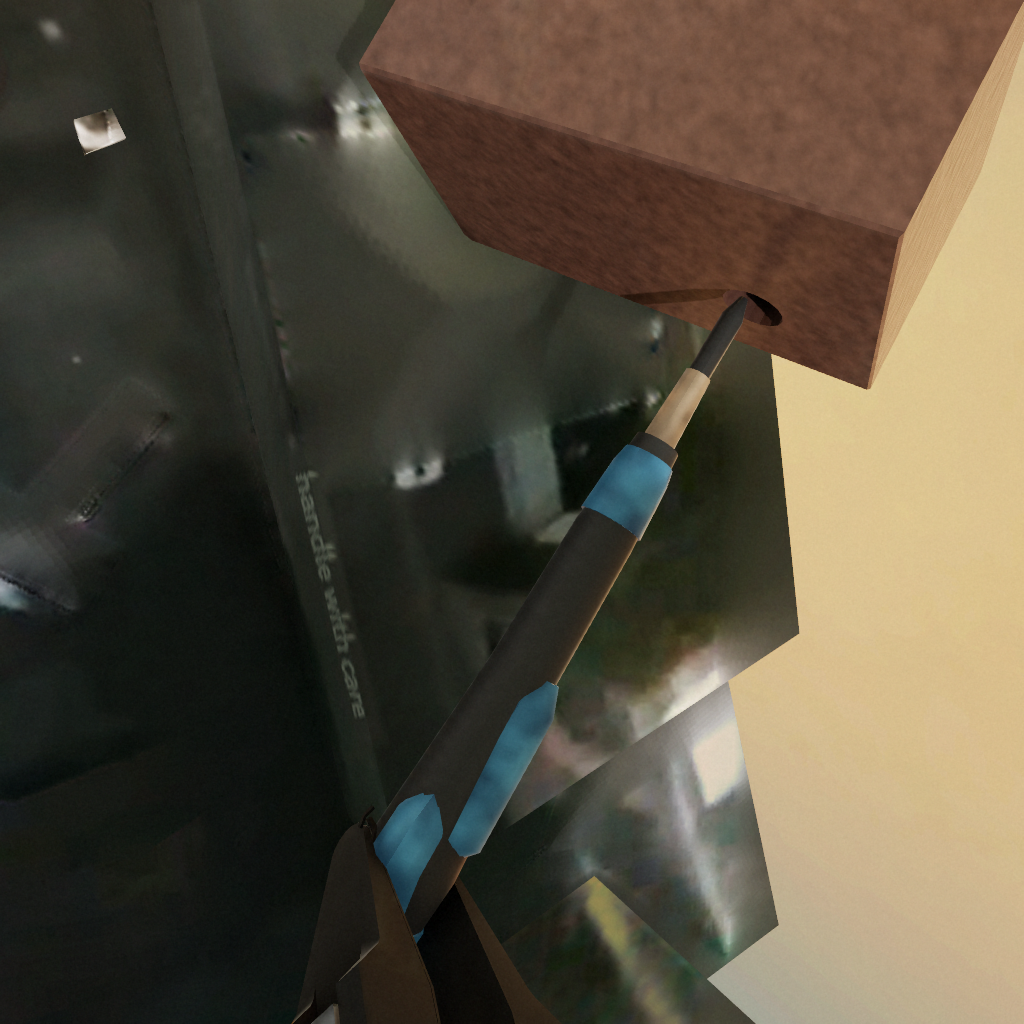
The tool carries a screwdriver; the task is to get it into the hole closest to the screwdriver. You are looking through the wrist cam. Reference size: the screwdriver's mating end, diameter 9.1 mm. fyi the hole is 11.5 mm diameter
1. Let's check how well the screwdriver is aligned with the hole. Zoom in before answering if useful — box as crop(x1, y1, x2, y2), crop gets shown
crop(600, 230, 870, 500)
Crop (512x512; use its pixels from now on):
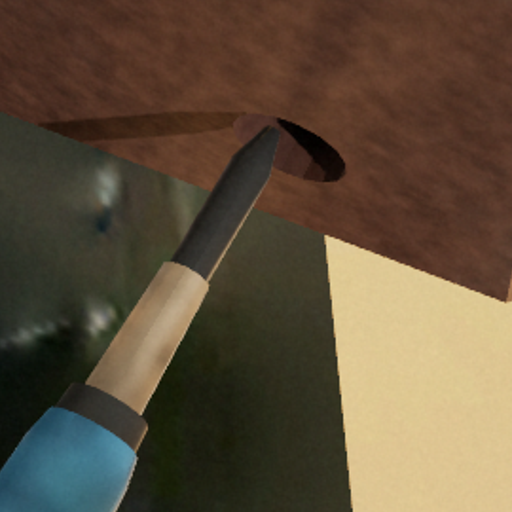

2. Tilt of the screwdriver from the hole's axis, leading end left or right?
right

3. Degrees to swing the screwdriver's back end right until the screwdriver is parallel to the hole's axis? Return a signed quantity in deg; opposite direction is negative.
3

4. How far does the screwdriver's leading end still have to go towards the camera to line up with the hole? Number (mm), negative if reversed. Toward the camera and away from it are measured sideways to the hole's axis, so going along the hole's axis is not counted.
-6.2

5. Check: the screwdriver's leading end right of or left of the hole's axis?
left

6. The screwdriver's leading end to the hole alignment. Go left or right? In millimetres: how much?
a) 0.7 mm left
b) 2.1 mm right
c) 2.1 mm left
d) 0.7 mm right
b

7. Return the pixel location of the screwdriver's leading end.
(272, 130)

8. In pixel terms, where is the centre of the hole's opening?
(288, 148)

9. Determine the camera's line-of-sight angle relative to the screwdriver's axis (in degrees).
67°

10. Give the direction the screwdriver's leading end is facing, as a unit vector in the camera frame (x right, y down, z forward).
[0.52, -0.85, 0.09]

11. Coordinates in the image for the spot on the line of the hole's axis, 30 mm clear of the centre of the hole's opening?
(144, 422)

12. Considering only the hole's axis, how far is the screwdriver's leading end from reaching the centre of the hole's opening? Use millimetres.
1.7 mm

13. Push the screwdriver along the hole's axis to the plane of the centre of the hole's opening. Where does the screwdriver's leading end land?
(281, 114)

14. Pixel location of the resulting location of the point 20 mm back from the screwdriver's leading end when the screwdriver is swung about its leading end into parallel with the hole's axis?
(173, 318)
